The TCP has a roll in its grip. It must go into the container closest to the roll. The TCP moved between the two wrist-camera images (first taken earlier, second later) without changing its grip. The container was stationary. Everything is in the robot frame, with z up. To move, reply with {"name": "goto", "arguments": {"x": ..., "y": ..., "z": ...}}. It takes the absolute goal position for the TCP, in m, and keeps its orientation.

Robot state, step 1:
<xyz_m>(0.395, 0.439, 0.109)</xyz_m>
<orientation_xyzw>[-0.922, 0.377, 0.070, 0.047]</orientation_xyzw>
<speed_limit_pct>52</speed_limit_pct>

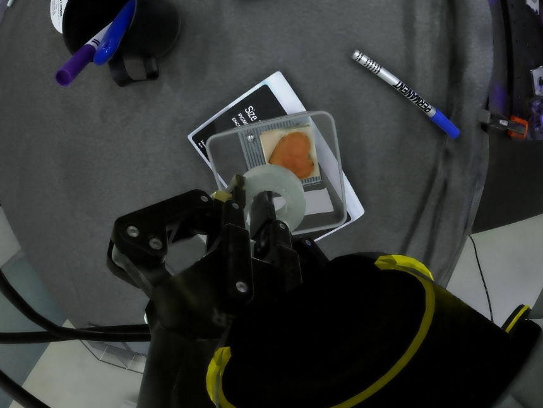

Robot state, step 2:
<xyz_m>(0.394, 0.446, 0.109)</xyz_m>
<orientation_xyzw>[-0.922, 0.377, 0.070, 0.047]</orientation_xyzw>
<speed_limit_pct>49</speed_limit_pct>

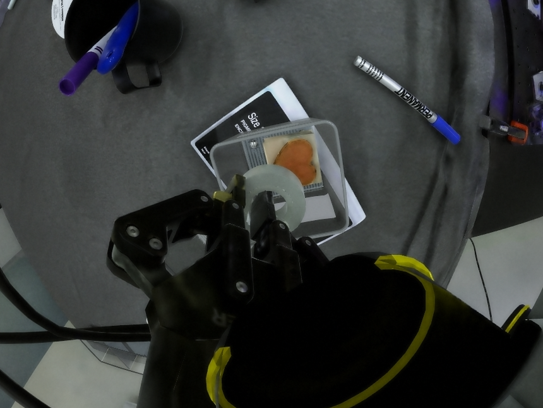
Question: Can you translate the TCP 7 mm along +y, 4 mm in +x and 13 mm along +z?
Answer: {"name": "goto", "arguments": {"x": 0.398, "y": 0.453, "z": 0.122}}

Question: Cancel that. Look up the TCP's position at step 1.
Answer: (0.395, 0.439, 0.109)

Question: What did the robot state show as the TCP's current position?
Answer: (0.394, 0.446, 0.109)
